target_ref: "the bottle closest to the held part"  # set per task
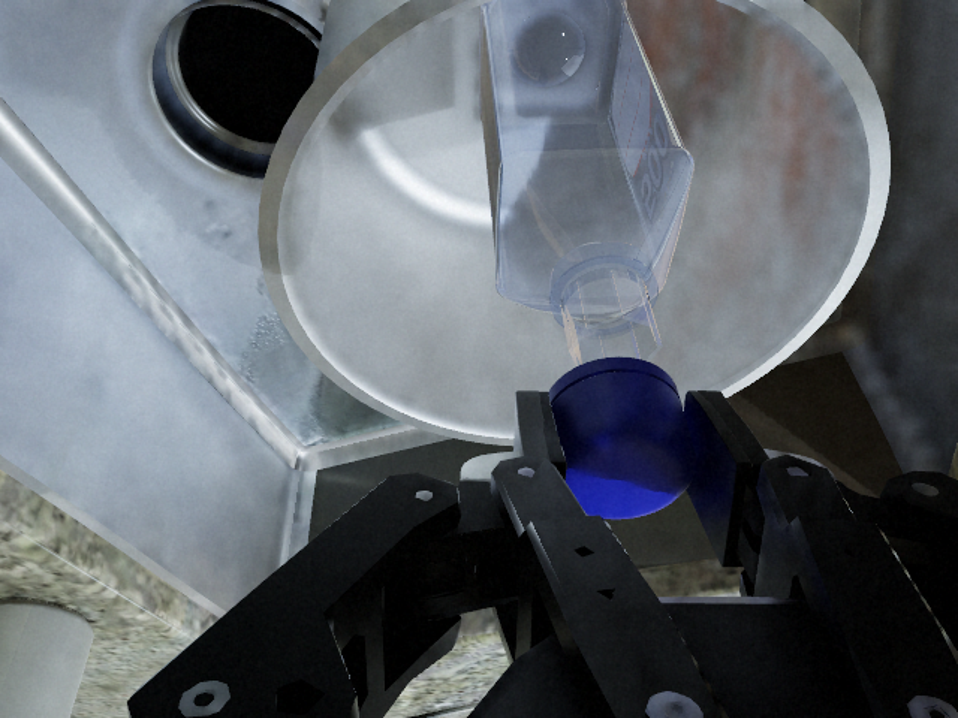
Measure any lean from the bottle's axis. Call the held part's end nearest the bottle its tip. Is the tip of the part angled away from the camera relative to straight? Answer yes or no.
yes
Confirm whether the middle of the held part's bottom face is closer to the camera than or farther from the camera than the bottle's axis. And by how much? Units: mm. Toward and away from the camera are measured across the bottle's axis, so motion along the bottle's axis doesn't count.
17 mm closer
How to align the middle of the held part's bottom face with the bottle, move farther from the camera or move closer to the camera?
farther
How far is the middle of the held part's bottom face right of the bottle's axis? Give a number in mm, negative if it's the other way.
-4
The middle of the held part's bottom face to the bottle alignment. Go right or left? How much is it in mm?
4 mm right
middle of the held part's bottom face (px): (610, 407)
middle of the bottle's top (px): (615, 348)
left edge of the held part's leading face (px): (544, 421)
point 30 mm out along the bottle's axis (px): (636, 436)
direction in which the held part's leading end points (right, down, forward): [-0.01, -0.66, 0.76]
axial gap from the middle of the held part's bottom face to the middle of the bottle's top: 32 mm
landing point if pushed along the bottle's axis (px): (590, 311)
